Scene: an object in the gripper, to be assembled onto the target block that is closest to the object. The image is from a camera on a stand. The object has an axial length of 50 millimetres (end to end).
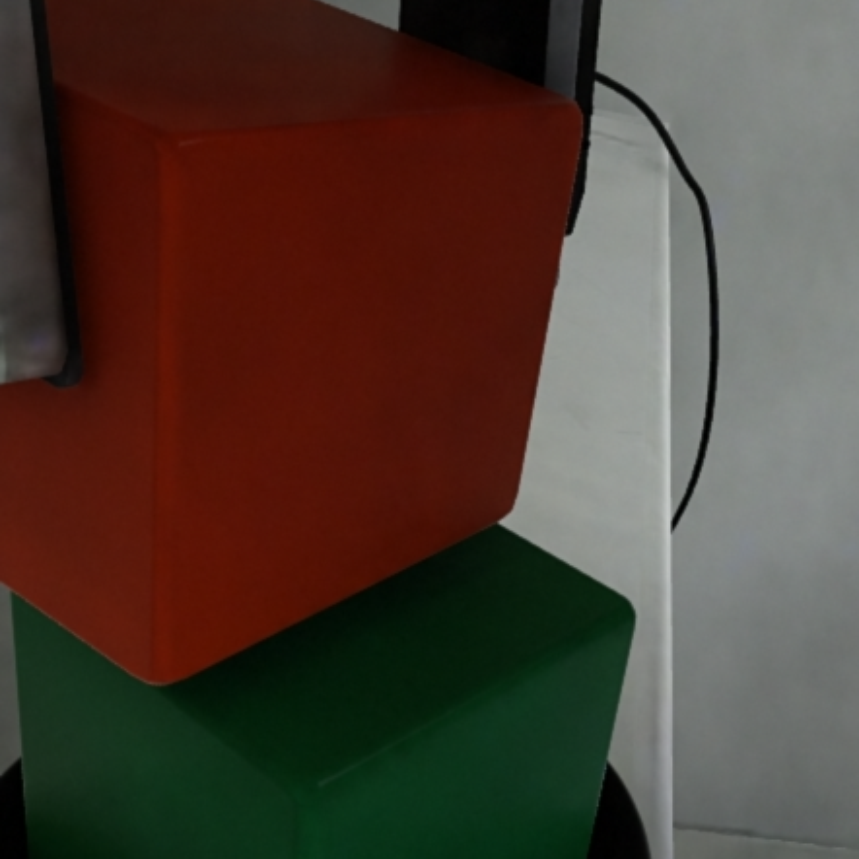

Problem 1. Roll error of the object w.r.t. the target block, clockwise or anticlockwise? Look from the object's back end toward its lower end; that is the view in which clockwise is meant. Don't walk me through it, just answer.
Anticlockwise
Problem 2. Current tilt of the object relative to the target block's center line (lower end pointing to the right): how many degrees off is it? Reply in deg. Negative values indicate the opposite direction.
-1
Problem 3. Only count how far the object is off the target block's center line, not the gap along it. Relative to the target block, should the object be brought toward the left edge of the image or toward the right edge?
It should be brought toward the right edge.
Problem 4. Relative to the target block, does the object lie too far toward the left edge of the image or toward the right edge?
It lies too far toward the left edge.
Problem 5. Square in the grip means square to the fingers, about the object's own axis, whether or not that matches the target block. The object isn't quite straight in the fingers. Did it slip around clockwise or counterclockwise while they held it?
It slipped around counterclockwise, 7 degrees.
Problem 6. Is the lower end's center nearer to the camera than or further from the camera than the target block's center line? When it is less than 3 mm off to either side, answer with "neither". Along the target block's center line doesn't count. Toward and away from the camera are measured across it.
Further
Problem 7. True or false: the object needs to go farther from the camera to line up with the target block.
False
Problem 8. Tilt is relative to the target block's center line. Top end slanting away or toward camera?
toward
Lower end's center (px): [206, 495]
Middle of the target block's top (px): [345, 580]
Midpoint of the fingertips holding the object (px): [263, 338]
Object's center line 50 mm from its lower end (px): [221, 35]
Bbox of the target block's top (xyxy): [0, 442, 646, 794]
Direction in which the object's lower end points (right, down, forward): [-0.23, 0.85, 0.47]
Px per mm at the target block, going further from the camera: 4.8
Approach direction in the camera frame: [-0.21, 0.87, 0.45]
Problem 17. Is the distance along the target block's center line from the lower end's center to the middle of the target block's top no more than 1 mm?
No
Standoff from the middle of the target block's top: 6.8 mm
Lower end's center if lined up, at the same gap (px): [348, 529]
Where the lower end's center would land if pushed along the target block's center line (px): [205, 547]
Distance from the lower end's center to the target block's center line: 16.4 mm
